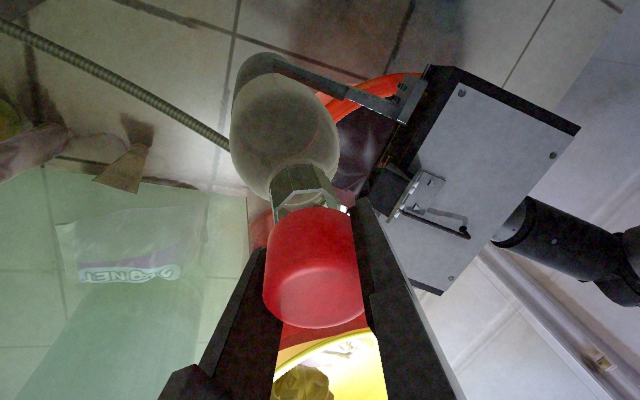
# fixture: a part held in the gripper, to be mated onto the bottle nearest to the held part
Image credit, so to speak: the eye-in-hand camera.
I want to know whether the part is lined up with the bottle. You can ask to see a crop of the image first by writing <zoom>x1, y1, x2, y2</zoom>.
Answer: <zoom>190, 110, 400, 320</zoom>
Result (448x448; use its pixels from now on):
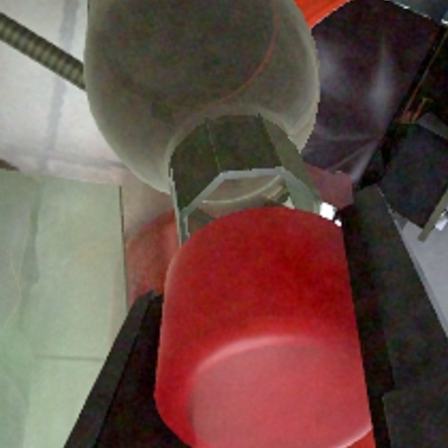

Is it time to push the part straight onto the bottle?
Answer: No. Swing the part's back end 9° to the right, pivoting on its leading end. Move the part 1.5 mm toward the viewer. Then push it straight on.

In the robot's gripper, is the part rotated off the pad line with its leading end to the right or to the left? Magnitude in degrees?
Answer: 0°
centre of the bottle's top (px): (251,230)
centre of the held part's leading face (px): (267,279)
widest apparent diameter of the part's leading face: 194 px
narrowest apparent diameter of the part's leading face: 142 px
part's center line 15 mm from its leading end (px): (275,356)
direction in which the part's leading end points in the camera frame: [-0.08, -0.58, 0.81]
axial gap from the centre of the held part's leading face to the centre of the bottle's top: 11.1 mm
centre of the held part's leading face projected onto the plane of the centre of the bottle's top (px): (254,237)
